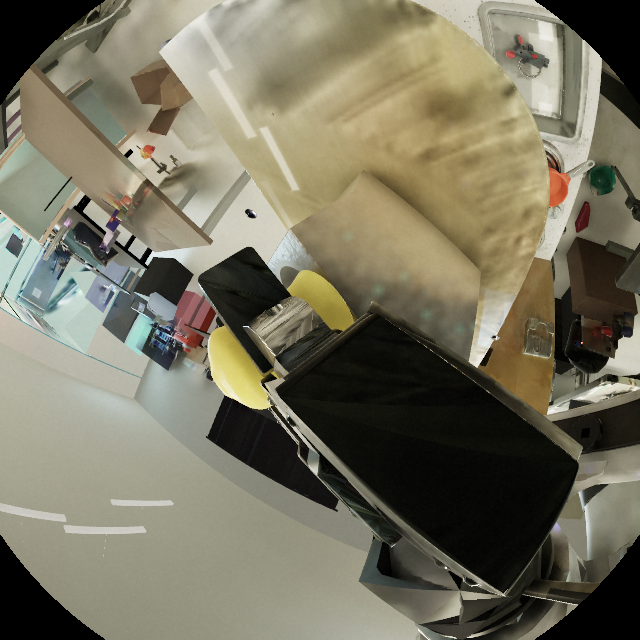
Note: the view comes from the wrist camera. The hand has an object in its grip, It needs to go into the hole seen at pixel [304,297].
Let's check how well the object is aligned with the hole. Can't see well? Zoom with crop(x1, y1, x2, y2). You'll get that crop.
crop(160, 90, 530, 460)
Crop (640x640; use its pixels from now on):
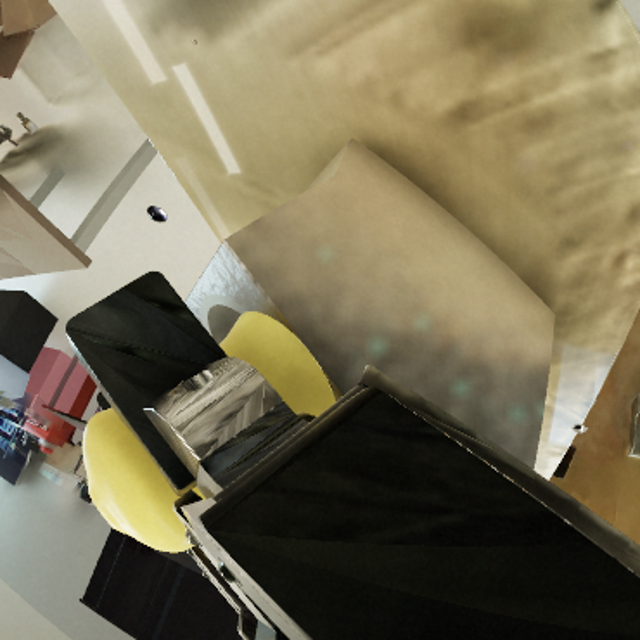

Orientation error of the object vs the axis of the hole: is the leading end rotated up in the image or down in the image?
Down

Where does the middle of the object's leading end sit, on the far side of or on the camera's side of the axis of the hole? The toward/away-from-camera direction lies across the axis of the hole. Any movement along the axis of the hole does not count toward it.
Camera's side
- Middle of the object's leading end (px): (285, 376)
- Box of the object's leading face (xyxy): [237, 310, 340, 438]
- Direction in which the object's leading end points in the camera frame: [0.75, -0.55, 0.37]
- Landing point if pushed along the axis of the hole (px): (298, 365)
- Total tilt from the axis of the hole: 4°
